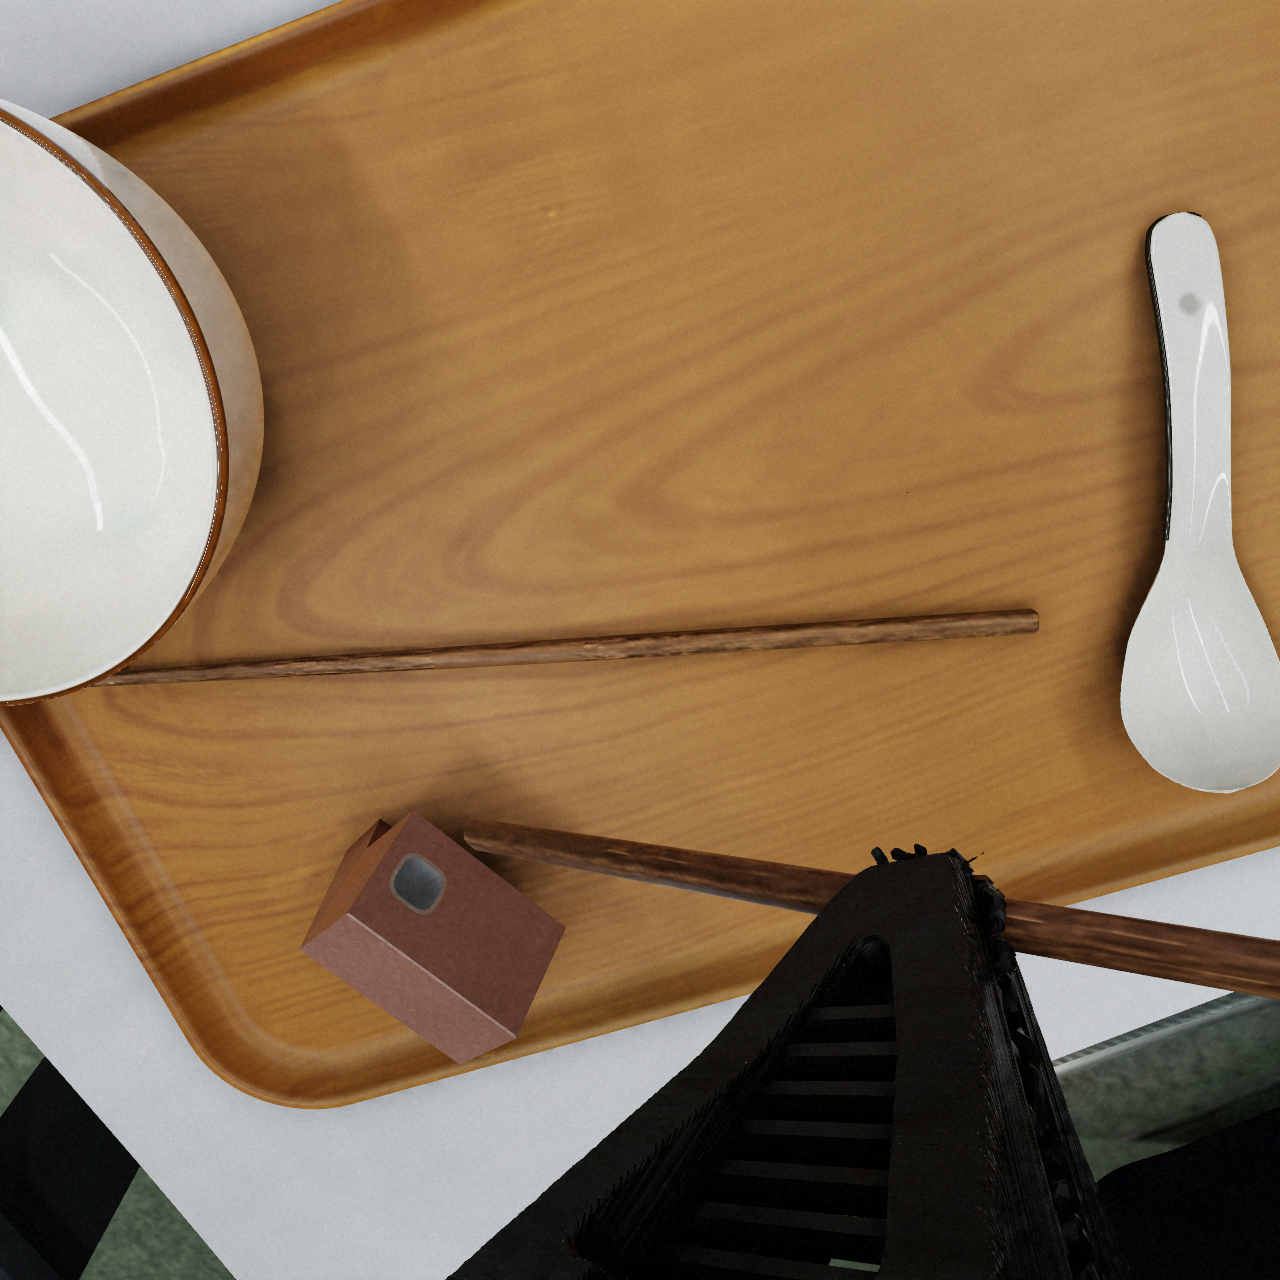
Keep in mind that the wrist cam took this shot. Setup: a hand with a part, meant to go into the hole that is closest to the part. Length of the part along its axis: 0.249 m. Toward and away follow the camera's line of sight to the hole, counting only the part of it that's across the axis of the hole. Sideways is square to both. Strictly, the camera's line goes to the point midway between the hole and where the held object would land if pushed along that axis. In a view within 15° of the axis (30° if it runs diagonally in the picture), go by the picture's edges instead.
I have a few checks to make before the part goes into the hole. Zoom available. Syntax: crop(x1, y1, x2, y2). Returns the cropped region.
crop(330, 640, 600, 910)
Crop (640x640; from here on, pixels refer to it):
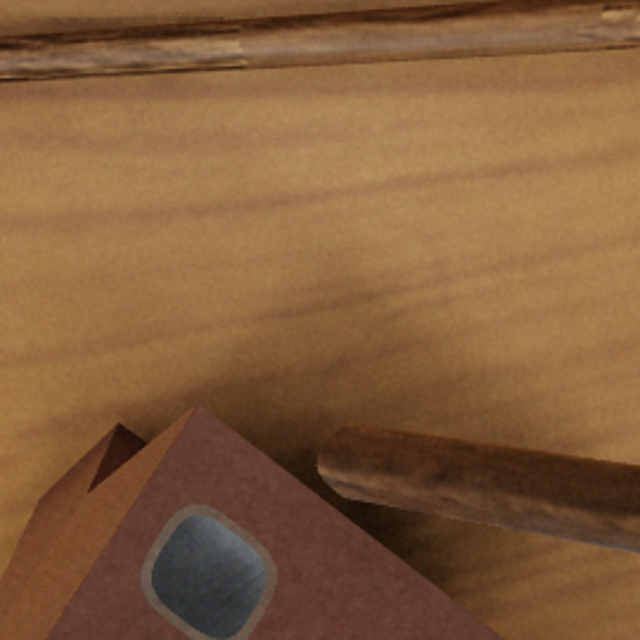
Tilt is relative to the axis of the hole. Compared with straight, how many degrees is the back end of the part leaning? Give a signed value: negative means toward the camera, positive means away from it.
-16.1°
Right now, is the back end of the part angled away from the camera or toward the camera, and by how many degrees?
Toward the camera, 16.1 degrees
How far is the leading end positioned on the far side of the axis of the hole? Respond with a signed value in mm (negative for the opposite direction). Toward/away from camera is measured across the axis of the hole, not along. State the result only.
-2
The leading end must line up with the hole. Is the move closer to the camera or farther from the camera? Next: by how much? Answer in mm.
2 mm farther
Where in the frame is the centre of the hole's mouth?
[209, 576]
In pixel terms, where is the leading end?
[345, 459]
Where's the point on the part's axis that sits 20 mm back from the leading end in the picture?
[455, 478]
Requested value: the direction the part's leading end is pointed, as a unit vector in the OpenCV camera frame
[-0.59, 0.06, 0.80]
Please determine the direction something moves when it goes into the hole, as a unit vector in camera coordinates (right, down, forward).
[-0.59, 0.48, 0.65]
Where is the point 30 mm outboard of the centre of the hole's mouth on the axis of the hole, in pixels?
[358, 469]
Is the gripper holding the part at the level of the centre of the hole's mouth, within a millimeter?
No
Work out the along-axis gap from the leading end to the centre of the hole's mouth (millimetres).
31
